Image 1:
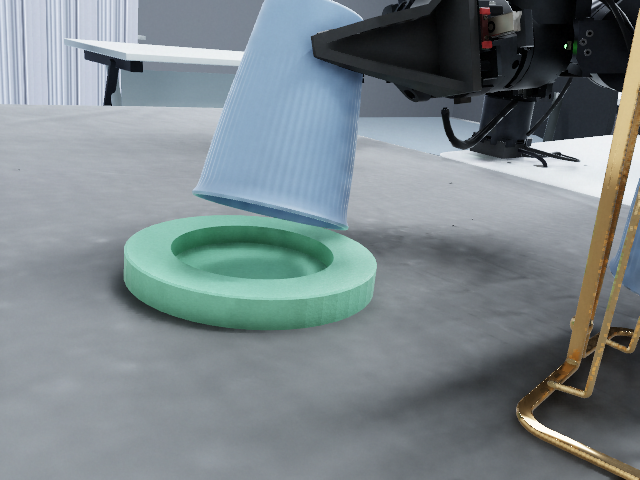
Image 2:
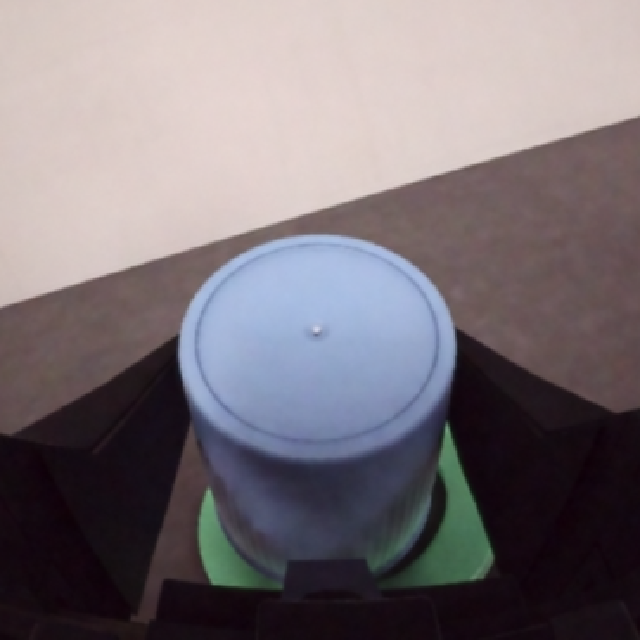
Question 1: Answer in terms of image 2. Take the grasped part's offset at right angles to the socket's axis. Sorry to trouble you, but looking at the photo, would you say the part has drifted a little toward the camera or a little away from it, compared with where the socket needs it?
toward
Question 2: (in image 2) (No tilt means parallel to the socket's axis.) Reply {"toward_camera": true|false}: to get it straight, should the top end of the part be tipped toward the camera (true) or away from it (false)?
{"toward_camera": false}
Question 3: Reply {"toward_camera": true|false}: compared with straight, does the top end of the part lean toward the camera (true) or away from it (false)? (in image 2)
{"toward_camera": true}
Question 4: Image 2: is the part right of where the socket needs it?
no
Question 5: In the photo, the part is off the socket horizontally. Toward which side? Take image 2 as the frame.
The left side
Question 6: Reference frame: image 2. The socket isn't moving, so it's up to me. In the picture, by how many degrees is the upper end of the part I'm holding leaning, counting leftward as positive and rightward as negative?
-7°
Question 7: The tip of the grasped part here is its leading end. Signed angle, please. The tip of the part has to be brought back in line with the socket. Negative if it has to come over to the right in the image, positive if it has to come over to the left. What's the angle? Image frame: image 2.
-7°
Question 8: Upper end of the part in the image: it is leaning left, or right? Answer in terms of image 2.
right
